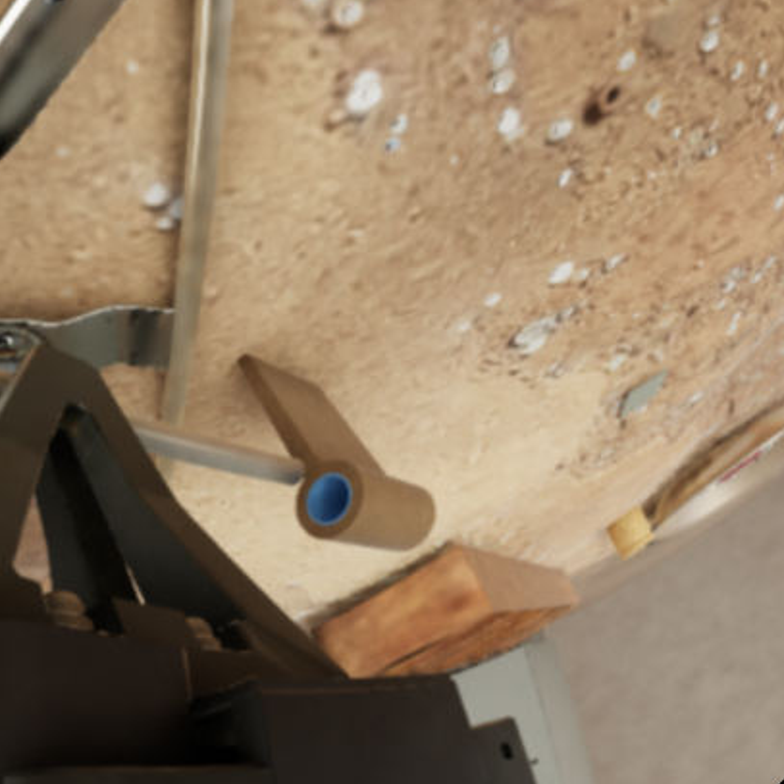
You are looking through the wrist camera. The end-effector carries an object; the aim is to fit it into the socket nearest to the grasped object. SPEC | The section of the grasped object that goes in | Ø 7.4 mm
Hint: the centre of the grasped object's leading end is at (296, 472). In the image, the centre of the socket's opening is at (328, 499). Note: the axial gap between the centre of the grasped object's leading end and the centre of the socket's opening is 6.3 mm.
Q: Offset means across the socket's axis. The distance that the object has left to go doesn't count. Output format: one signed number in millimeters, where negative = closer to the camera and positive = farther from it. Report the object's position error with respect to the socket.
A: 8.8
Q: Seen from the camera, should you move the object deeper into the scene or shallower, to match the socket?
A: Shallower
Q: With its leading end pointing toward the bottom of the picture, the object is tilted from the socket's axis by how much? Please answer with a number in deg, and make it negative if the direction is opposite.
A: -3
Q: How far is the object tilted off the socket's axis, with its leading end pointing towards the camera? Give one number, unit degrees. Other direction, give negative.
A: 1
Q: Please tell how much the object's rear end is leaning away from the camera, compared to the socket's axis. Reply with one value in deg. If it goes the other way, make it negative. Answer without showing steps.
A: 1
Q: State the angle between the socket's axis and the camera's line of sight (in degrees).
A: 35
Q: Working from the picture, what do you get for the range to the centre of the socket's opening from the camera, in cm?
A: 18.3 cm
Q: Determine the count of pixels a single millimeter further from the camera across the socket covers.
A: 3.0
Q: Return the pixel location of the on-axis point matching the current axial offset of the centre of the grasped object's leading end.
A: (315, 495)
